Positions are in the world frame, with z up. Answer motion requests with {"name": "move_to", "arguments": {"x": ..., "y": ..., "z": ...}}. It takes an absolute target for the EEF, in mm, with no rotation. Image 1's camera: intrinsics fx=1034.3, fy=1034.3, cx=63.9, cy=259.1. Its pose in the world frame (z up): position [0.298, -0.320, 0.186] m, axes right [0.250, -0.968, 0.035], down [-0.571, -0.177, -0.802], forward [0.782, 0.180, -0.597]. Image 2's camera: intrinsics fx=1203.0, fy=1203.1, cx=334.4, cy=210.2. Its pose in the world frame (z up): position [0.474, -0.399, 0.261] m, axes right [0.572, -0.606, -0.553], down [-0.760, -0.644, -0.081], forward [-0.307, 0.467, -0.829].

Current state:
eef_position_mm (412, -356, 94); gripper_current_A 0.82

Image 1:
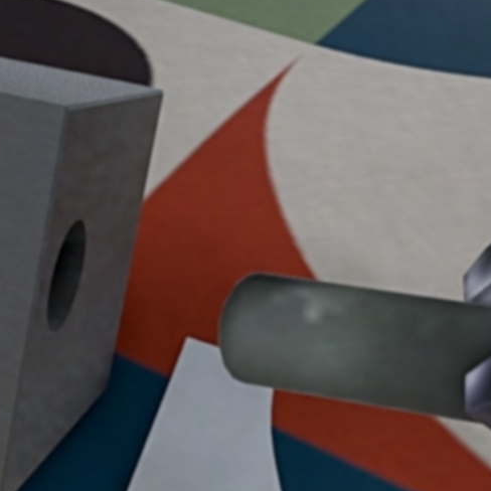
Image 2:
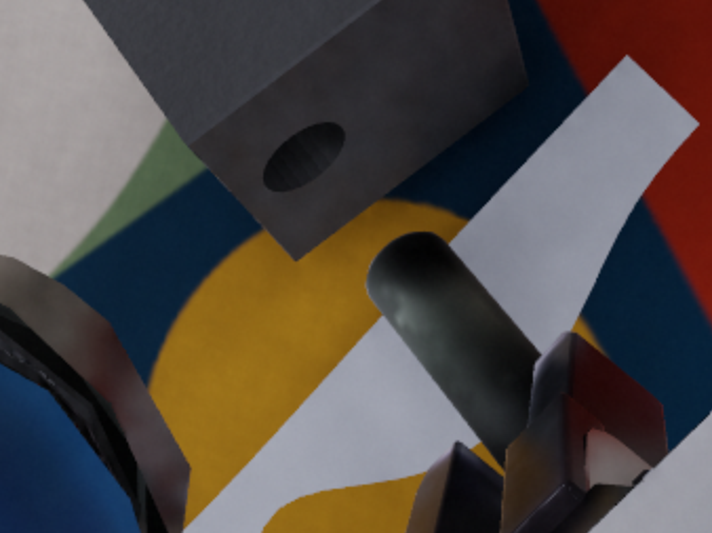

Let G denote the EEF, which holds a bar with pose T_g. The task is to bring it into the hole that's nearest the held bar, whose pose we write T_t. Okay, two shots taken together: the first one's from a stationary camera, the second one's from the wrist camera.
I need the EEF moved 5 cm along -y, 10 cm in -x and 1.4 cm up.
{"name": "move_to", "arguments": {"x": 312, "y": -406, "z": 108}}
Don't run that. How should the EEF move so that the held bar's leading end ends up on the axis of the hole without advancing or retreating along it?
{"name": "move_to", "arguments": {"x": 411, "y": -356, "z": 96}}
